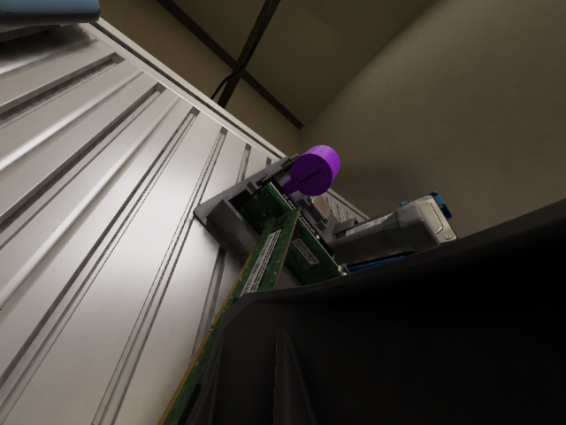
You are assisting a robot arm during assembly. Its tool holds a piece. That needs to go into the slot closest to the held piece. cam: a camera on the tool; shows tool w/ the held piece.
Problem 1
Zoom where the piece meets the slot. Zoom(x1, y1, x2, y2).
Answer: zoom(180, 130, 400, 350)
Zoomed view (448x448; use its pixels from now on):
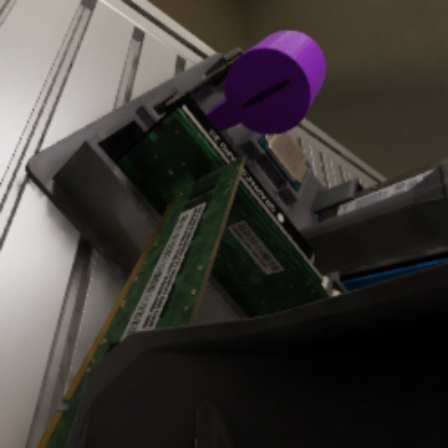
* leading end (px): (209, 175)
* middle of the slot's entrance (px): (265, 94)
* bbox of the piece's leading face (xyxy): [176, 155, 246, 193]
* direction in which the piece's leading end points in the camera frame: [0.25, -0.55, 0.79]
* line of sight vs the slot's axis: 25.7°
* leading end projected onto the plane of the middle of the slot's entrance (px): (278, 91)
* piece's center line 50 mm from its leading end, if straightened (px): (119, 283)
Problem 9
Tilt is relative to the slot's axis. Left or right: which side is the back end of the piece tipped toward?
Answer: Right
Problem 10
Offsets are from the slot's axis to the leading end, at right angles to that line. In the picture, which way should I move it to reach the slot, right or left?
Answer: left
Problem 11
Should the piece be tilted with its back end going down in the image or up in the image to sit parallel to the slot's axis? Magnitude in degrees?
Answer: up, 1.3°
